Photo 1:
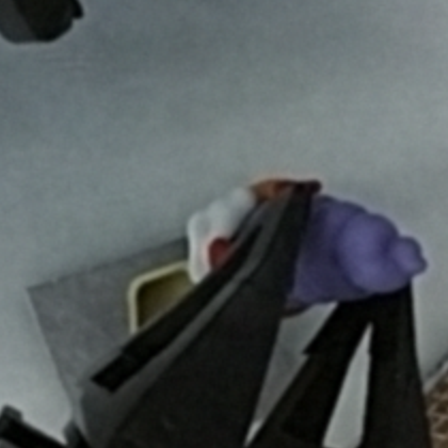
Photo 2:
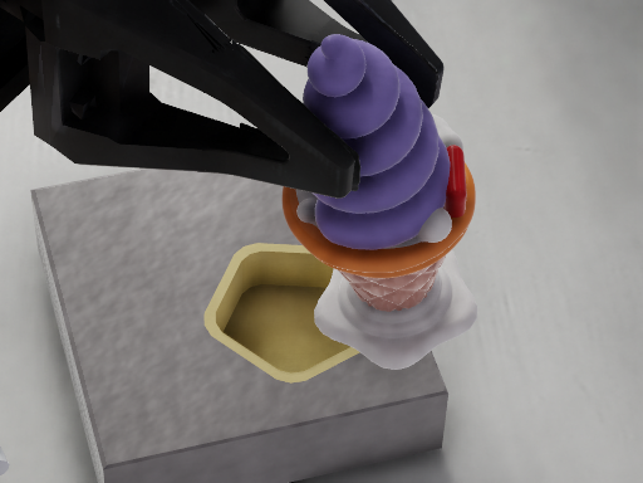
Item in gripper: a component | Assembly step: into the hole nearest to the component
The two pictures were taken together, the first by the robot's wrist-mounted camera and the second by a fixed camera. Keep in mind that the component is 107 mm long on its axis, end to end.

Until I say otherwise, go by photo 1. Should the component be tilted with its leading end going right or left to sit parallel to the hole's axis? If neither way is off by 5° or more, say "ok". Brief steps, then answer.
Leading end at (233, 246)
50 mm back along its center line: (281, 247)
If it were straight, that would be at (280, 226)
The difference has a component of 1.7 px right
At about 2.89 px/mm, that's 1.7 / 2.89 = 0.6 mm
Its back end leans asin(0.6 / 50) = 1° that way, so its leading end points left
Answer: ok
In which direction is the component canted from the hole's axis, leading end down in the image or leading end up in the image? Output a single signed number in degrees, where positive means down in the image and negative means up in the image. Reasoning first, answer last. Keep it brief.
Leading end at (233, 246)
50 mm back along its center line: (281, 247)
If it were straight, that would be at (280, 226)
The difference has a component of 20.3 px down in the image
At about 3.05 px/mm, that's 20.3 / 3.05 = 6.7 mm
Its back end leans asin(6.7 / 50) = 8° that way, so its leading end points up in the image
Answer: -8
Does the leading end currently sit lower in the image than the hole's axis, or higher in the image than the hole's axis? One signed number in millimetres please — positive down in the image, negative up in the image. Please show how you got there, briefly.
Leading end at (233, 246), hole at (180, 314)
Gap along the axis ≈ 27.1 mm
Pushed straight in, it lands at (215, 254)
Its miss has a component of 62.0 px up in the image
Scale that way ≈ 2.15 px/mm
Offset = 62.0 / 2.15 = 28.8 mm
Answer: -28.8
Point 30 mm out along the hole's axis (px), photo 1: (195, 315)
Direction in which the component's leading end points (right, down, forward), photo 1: [-0.35, 0.26, 0.90]
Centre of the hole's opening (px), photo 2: (293, 307)
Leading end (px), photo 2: (395, 303)
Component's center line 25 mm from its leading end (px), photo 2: (387, 242)
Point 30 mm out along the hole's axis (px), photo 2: (295, 237)
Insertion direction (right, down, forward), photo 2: [-0.03, 0.65, 0.76]
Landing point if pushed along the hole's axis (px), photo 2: (390, 366)
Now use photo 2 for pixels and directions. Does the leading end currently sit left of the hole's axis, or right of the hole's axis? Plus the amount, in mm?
27.4 mm right
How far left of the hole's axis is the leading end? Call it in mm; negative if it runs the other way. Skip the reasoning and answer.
-27.4
